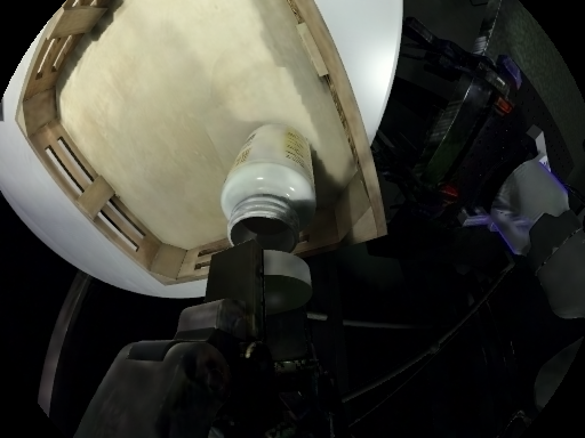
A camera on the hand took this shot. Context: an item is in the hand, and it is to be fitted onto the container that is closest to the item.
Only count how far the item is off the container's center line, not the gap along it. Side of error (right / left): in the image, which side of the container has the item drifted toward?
Right

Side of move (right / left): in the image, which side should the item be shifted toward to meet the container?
Left

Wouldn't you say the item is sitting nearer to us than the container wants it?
No

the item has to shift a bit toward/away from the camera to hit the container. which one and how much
toward, 4.8 mm

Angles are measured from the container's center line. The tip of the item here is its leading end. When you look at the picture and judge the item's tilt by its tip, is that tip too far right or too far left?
The tip is too far left.

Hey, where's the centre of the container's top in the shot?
(262, 239)

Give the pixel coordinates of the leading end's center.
(266, 276)

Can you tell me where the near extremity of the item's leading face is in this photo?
(270, 249)

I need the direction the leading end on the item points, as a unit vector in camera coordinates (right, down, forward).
[-0.11, -0.68, 0.72]

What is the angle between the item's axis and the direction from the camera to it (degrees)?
58

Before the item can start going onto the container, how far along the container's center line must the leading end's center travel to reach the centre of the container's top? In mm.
17.6 mm

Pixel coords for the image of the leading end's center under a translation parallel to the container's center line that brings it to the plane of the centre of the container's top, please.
(269, 247)

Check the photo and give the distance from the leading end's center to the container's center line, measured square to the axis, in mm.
6.4
